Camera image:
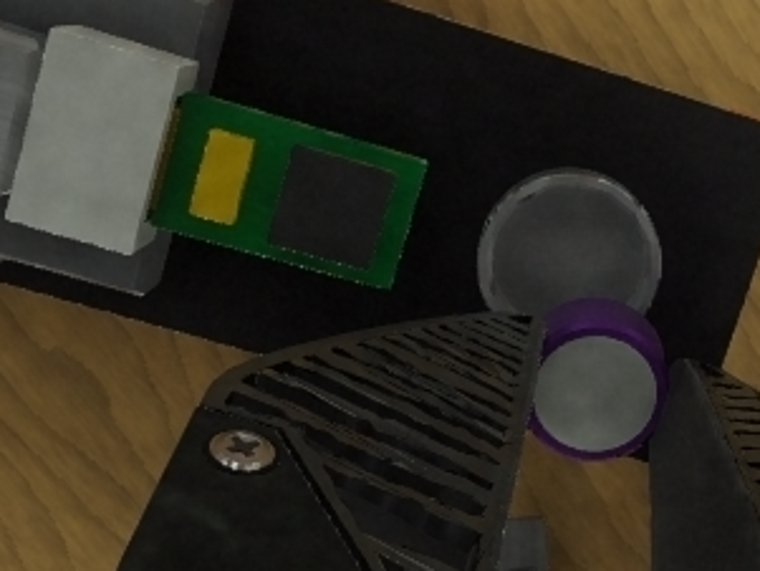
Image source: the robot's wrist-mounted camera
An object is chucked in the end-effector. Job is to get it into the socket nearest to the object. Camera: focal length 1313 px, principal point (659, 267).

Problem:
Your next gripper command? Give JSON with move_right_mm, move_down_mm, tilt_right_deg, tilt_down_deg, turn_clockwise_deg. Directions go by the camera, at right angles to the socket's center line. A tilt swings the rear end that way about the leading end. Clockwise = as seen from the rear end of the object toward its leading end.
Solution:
{"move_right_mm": -2.7, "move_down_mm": -12.3, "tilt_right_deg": 1, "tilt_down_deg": -5, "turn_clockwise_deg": 0}
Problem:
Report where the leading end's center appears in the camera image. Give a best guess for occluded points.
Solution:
(592, 364)
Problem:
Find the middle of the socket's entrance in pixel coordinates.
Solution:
(569, 265)
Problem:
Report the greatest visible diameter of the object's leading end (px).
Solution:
144
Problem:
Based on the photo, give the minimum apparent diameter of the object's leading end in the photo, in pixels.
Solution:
133
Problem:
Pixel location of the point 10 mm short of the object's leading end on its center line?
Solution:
(595, 394)
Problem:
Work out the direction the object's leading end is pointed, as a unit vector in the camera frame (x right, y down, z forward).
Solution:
[-0.08, -0.29, 0.95]
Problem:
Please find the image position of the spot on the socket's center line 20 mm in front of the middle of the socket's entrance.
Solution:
(575, 302)
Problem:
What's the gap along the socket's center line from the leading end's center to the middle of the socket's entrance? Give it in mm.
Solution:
Hard to tell from nearly end-on: about 0 to 8 mm. A look from the side would help.
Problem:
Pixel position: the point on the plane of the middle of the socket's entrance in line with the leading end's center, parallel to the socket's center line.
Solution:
(592, 360)
